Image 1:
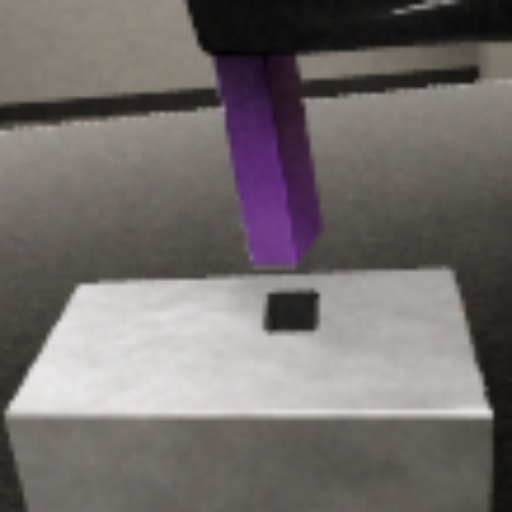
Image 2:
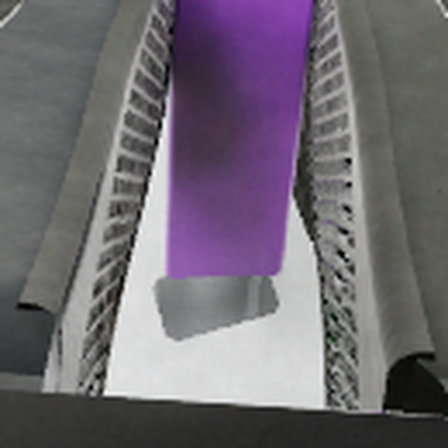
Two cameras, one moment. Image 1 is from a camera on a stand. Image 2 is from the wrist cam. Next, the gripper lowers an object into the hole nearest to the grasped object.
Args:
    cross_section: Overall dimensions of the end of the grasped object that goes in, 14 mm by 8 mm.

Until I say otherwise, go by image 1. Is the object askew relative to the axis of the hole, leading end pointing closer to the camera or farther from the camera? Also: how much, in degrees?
Closer, 2 deg
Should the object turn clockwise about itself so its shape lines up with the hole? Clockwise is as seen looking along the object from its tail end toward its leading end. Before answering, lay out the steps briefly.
Across its leading end, its midline runs from [263, 250] to [313, 249]
Matched to the hole, that would run from [262, 253] to [314, 247]
So it's rolled about 15° clockwise
Answer: No
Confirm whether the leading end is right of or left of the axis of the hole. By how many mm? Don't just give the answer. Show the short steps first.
Leading end at [288, 250], hole at [290, 311]
Gap along the axis ≈ 10.8 mm
Pushed straight in, it lands at [292, 310]
Its miss has a component of 1.9 px right
Scale that way ≈ 6.32 px/mm
Offset = 1.9 / 6.32 = 0.3 mm
Answer: Right, 0.3 mm
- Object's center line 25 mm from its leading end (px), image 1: [262, 96]
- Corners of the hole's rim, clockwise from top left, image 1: [266, 292], [319, 289], [317, 332], [260, 333]
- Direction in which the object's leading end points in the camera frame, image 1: [0.23, 0.90, 0.36]
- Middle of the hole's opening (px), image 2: [215, 295]
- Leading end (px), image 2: [222, 251]
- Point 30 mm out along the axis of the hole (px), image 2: [227, 157]
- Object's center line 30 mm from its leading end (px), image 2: [235, 80]
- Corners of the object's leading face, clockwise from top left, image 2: [162, 224], [278, 221], [283, 280], [163, 282]
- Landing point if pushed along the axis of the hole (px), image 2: [218, 297]
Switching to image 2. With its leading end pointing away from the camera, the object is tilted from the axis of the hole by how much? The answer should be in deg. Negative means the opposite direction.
-5
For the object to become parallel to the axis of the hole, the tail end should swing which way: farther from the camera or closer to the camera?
Closer
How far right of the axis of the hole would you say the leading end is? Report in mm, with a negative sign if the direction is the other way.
0.3
